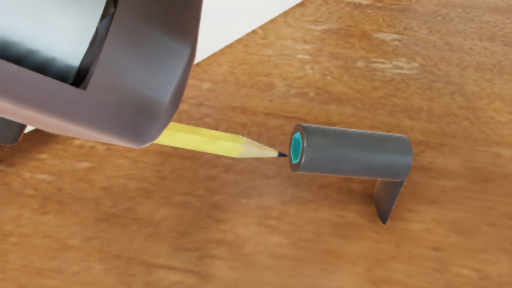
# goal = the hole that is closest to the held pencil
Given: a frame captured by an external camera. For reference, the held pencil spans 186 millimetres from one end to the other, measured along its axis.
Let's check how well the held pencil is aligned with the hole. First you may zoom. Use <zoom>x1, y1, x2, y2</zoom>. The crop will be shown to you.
<zoom>210, 90, 340, 220</zoom>
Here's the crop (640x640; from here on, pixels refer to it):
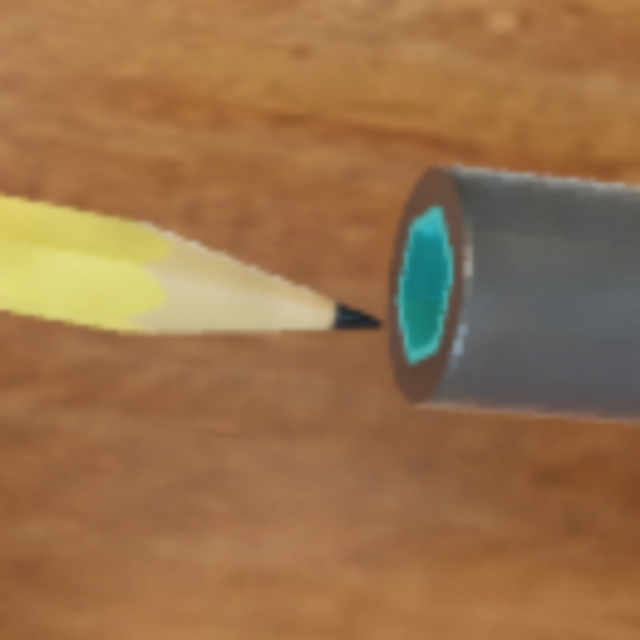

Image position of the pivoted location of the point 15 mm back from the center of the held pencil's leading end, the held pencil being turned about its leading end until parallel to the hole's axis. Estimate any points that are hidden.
[179, 306]

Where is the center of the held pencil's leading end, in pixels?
[383, 325]

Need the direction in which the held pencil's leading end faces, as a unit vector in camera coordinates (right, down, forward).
[0.91, 0.18, 0.37]

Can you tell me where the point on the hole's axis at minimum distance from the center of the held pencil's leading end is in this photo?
[386, 281]

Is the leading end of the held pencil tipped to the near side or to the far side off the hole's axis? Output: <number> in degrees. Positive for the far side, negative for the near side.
8

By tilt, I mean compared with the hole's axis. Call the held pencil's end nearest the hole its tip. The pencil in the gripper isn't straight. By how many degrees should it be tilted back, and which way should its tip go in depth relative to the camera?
8°, tip toward the camera

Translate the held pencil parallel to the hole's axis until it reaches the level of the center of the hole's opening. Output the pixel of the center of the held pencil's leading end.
[421, 328]

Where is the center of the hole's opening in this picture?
[424, 285]

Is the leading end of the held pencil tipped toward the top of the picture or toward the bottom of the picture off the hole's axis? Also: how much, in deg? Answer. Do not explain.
Down, 5 deg

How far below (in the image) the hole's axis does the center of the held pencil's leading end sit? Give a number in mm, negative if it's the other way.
3
